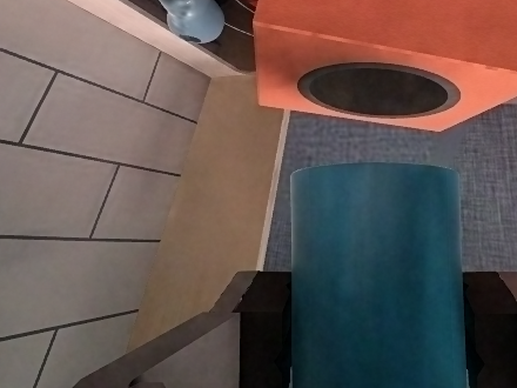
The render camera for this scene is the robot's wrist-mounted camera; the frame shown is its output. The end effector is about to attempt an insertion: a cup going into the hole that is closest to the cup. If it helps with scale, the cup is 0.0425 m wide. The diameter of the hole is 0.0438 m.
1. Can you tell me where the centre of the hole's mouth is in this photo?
(377, 96)
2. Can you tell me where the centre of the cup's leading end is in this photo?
(374, 176)
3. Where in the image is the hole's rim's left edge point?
(310, 91)
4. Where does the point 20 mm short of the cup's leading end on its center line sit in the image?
(376, 268)
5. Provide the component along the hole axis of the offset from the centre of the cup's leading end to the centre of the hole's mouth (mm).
25.4
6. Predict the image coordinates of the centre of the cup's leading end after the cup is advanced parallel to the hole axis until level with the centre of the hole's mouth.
(379, 84)
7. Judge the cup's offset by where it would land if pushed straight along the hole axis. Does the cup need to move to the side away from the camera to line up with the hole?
Yes
